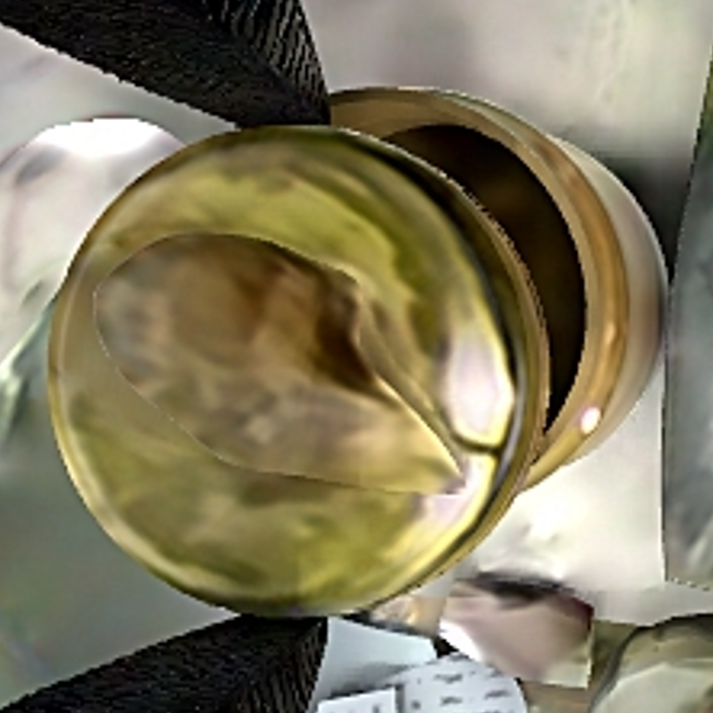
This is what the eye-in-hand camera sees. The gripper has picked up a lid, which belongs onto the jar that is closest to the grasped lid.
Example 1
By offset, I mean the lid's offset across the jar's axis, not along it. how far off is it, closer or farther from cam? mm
farther, 10.9 mm
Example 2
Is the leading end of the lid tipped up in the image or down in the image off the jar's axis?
down
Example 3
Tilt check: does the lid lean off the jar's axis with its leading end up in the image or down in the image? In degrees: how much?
down, 6°
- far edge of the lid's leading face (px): (85, 401)
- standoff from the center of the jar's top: 8.5 mm
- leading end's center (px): (314, 373)
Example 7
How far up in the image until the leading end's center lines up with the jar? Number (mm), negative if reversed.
+10.0
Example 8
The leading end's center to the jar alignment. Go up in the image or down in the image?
up
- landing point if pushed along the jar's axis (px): (336, 369)
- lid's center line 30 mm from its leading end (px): (216, 370)
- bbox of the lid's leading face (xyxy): [83, 134, 550, 611]
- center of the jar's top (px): (384, 308)
